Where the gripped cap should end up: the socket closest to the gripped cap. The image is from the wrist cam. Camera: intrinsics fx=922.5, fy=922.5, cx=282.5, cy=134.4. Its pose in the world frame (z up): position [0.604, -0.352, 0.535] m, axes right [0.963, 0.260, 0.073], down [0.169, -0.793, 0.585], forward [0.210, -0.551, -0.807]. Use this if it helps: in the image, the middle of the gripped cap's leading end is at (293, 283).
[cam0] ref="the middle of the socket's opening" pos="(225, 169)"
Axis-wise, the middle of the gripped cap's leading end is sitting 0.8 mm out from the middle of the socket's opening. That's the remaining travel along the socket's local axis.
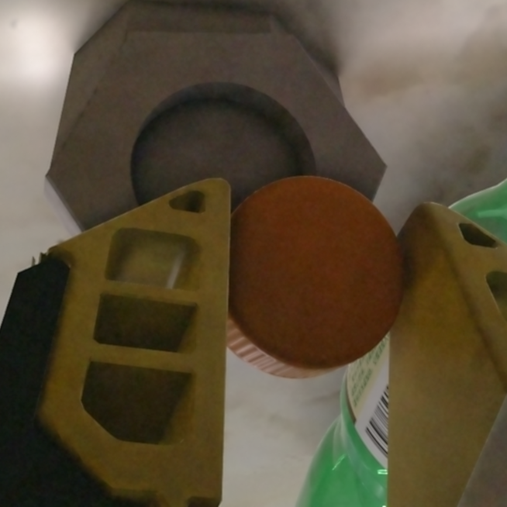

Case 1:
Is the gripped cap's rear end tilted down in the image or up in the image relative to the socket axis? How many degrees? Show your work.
Leading end at (293, 283)
10 mm back along its center line: (310, 271)
If it were straight, that would be at (311, 271)
The difference has a component of 0.4 px up in the image
At about 6.53 px/mm, that's 0.4 / 6.53 = 0.1 mm
Its rear end leans asin(0.1 / 10) = 1° that way, so its leading end points down in the image
Answer: Up, 1°
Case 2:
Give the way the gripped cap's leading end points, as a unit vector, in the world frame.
[0.01, -0.83, -0.56]
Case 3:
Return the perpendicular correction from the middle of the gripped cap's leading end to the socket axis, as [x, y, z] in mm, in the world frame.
[-13.1, 9.9, -14.3]
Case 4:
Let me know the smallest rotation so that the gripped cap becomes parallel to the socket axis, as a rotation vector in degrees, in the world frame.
[0, 0, -1]
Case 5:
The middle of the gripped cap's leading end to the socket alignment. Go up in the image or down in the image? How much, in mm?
Up, 18.5 mm
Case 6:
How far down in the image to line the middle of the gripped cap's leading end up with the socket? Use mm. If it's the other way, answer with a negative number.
-18.5
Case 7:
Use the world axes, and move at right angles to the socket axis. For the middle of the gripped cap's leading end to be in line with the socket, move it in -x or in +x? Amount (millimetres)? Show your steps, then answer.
Move right ≈ -11.4 mm, along [1.00, 0.05, -0.07]
Move down in the image ≈ -18.5 mm, along [0.09, -0.56, 0.82]
x: -11.4 × 1.0 + -18.5 × 0.09 = -13.1 mm
Answer: -x, 13.1 mm
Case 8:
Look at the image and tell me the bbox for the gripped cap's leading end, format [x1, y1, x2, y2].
[202, 194, 381, 378]
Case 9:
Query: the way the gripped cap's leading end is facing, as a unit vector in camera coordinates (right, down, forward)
[-0.24, 0.33, 0.91]
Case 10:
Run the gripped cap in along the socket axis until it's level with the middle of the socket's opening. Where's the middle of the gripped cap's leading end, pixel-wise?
(292, 284)
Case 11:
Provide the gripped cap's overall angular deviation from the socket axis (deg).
1°
